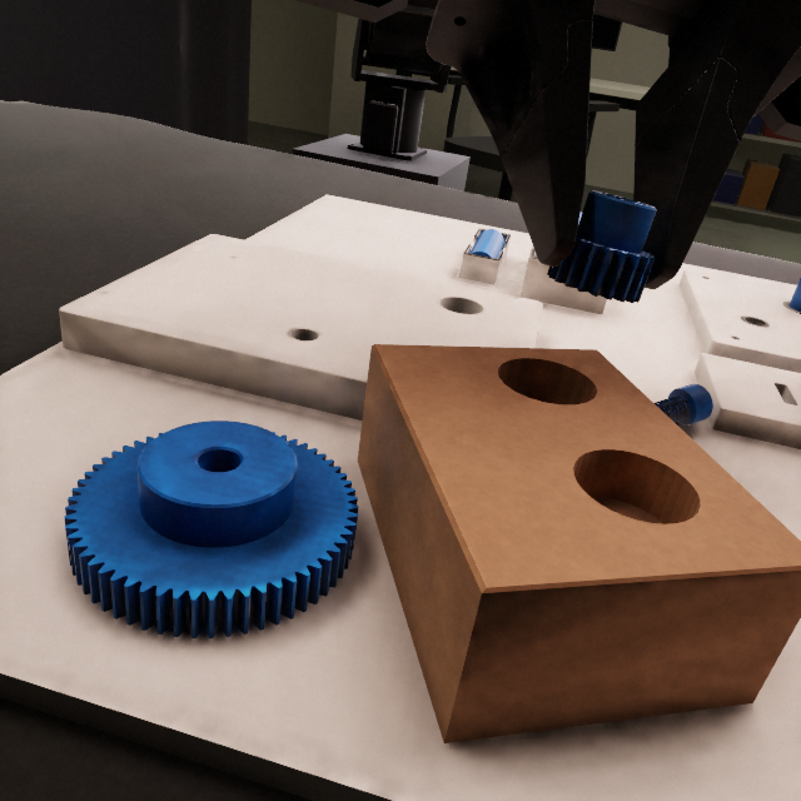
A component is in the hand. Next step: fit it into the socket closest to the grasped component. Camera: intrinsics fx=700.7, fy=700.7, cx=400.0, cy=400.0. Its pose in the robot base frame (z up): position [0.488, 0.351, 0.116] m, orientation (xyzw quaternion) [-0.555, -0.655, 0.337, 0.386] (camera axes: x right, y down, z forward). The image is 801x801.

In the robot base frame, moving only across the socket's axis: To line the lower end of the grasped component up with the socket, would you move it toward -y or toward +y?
-y
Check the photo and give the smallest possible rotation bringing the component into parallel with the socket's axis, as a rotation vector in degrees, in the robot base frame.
[5, 6, 0]
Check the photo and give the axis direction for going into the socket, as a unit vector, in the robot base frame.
[0.00, 0.00, -1.00]
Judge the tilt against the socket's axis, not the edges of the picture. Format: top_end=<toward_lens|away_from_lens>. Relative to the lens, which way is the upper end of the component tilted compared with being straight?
top_end=away_from_lens
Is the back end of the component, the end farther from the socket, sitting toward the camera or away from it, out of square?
Away from it
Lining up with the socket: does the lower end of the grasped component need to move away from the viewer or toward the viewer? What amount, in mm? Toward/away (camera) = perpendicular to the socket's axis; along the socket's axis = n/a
toward, 5 mm
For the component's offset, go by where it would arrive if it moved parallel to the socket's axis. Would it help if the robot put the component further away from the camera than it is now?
No
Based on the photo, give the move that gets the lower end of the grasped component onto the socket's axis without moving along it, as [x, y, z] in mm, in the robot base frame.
[3.5, -5.6, 0.0]
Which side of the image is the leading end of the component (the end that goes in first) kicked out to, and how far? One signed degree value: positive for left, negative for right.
4°
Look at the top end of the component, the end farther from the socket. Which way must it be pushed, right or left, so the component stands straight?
Left
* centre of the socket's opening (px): x=547, y=380
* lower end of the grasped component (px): x=592, y=287
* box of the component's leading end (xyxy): [547, 272, 639, 303]
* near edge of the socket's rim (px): x=540, y=401
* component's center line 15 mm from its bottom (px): x=614, y=223
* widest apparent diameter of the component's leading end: 96 px
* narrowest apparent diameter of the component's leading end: 15 px
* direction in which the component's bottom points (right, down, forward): [-0.23, 0.90, 0.37]
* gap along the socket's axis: 24 mm
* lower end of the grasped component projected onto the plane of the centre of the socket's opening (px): x=567, y=377
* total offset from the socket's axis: 7 mm
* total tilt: 8 degrees
